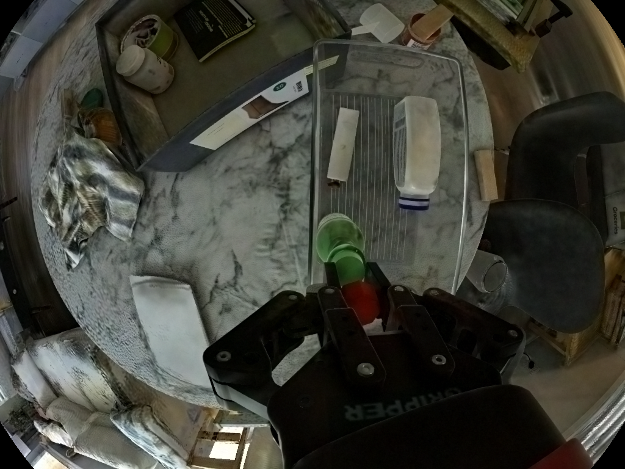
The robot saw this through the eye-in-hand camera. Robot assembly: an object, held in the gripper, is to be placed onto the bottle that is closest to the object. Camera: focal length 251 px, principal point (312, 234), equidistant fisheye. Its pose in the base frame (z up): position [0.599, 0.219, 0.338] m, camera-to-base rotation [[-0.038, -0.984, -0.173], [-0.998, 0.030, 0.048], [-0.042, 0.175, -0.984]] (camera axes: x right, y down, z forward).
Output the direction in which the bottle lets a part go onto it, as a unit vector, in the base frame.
[0.00, 0.00, -1.00]
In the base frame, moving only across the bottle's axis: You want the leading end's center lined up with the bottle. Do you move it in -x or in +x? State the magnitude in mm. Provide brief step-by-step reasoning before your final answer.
Move right ≈ 0.0 mm, along [0.27, -0.96, 0.00]
Move away from the camera ≈ -9.2 mm, along [-0.96, -0.27, 0.00]
x: 0.0 × 0.27 + -9.2 × -0.96 = 8.8 mm
So: +x, 8.8 mm
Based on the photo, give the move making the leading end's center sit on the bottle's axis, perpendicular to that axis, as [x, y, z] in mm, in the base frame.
[8.8, 2.6, 0.0]
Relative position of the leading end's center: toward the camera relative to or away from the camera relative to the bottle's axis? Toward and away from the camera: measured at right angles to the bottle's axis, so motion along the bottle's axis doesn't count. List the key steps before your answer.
Leading end at (356, 297), bottle at (348, 272)
Gap along the axis ≈ 21.0 mm
Pushed straight on, it lands at (352, 284)
Its miss has a component of 13.0 px away from the camera
Scale that way ≈ 1.41 px/mm
Offset = 13.0 / 1.41 = 9.2 mm
So: away
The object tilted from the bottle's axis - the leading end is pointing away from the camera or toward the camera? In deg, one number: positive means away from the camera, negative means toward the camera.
-14
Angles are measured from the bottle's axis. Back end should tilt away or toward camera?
toward
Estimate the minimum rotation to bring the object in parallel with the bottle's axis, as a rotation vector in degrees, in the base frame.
[-3, 13, 0]
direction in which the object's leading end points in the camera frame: [-0.02, -0.39, 0.92]
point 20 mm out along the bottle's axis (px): (352, 283)
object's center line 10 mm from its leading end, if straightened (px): (358, 305)
